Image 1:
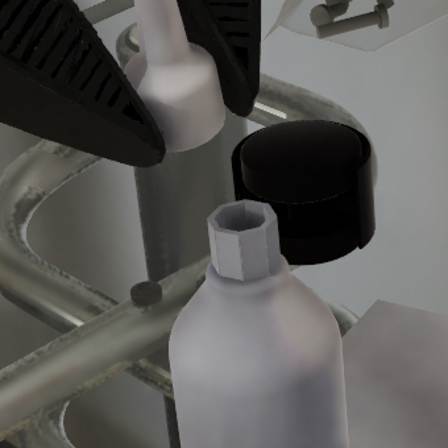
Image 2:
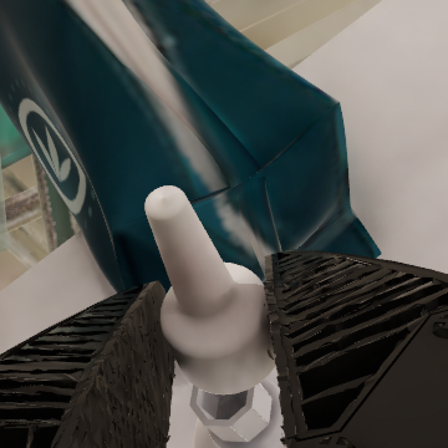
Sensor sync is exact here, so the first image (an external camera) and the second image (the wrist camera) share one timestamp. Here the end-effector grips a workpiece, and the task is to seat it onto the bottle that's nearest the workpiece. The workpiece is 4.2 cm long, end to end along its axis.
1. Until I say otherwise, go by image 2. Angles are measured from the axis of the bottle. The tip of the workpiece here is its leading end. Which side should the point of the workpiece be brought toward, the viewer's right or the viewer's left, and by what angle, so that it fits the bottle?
The viewer's right, 6°
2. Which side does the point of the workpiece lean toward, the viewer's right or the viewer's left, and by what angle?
The viewer's left, 6°
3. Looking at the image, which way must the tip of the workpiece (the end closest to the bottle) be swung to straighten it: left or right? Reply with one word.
right
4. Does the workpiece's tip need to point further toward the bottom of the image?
No
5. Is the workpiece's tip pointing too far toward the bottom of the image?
Yes
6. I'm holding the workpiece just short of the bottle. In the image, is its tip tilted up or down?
Down
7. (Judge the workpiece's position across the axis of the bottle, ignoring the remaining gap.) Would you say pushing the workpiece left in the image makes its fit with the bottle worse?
No
